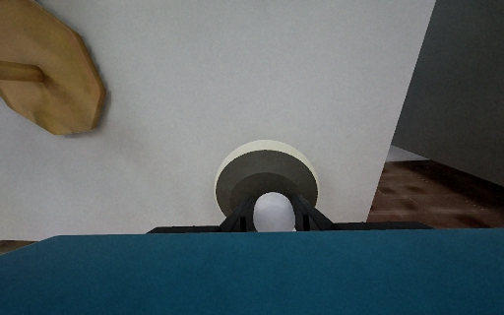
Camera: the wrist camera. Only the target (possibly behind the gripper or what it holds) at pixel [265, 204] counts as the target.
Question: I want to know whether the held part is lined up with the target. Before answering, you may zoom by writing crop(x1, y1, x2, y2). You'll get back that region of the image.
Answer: crop(200, 130, 380, 310)
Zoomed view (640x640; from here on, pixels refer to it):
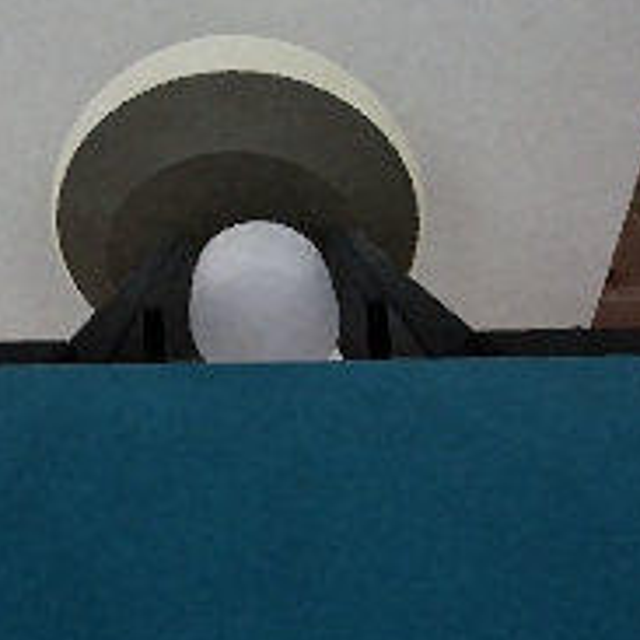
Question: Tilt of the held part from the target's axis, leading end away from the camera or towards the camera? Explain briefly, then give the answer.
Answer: If it were straight, the held part would be seen about 42° from end-on
It's seen about 30° from end-on
Its tail end leans 42 - 30 = 12° towards the camera, so its leading end points away from the camera
Answer: Away
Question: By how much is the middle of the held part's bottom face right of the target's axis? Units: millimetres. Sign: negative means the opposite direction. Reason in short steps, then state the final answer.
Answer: Leading end at [260, 283], target at [233, 265]
Gap along the axis ≈ 16.5 mm
Pushed straight on, it lands at [256, 238]
Its miss has a component of 24.5 px right
Scale that way ≈ 3.77 px/mm
Offset = 24.5 / 3.77 = 6.5 mm
Answer: 6.5
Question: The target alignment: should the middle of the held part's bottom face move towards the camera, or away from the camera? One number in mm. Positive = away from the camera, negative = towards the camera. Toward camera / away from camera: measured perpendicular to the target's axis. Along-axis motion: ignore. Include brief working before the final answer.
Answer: Leading end at [260, 283], target at [233, 265]
Gap along the axis ≈ 16.5 mm
Pushed straight on, it lands at [256, 238]
Its miss has a component of 26.5 px towards the camera
Scale that way ≈ 3.05 px/mm
Offset = 26.5 / 3.05 = 8.7 mm
Answer: 8.7
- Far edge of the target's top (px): [239, 363]
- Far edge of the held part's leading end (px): [263, 343]
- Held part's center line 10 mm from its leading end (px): [262, 307]
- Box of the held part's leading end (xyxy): [193, 220, 328, 343]
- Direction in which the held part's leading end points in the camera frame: [0.10, -0.18, 0.98]
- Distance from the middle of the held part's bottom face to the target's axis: 10.8 mm
